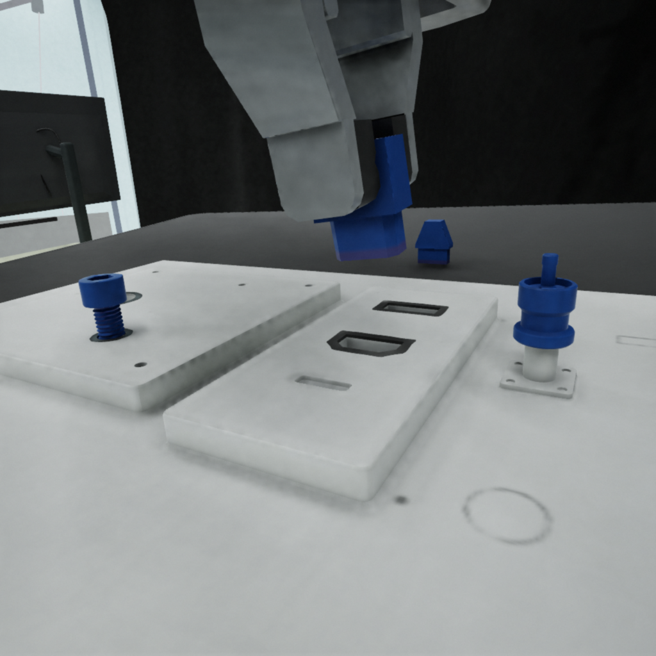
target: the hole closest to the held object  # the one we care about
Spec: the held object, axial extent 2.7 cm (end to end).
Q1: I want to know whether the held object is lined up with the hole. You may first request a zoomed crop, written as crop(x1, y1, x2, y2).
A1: crop(240, 130, 510, 400)
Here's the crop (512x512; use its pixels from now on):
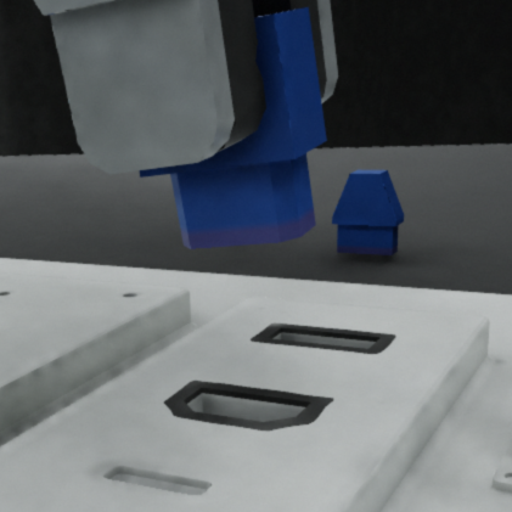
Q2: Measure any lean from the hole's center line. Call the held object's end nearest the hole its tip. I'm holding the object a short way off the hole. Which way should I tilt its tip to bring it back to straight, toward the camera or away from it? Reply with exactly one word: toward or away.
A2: toward
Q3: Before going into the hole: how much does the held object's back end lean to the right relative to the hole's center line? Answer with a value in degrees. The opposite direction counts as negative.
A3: -8
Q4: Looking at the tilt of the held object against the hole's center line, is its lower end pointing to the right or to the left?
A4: right
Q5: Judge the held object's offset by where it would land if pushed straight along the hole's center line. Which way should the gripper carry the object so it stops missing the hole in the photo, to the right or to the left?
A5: It should carry it to the left.
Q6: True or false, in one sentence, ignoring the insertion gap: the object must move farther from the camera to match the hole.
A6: True, it must move farther from the camera.
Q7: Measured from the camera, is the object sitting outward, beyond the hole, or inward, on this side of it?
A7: Inward
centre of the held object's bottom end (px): [246, 237]
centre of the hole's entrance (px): [241, 405]
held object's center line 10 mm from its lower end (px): [233, 162]
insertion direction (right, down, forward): [0.05, 0.94, 0.32]
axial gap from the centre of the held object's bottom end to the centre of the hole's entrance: 2.7 cm
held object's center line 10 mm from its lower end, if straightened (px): [244, 160]
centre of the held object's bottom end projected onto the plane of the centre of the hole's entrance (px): [249, 428]
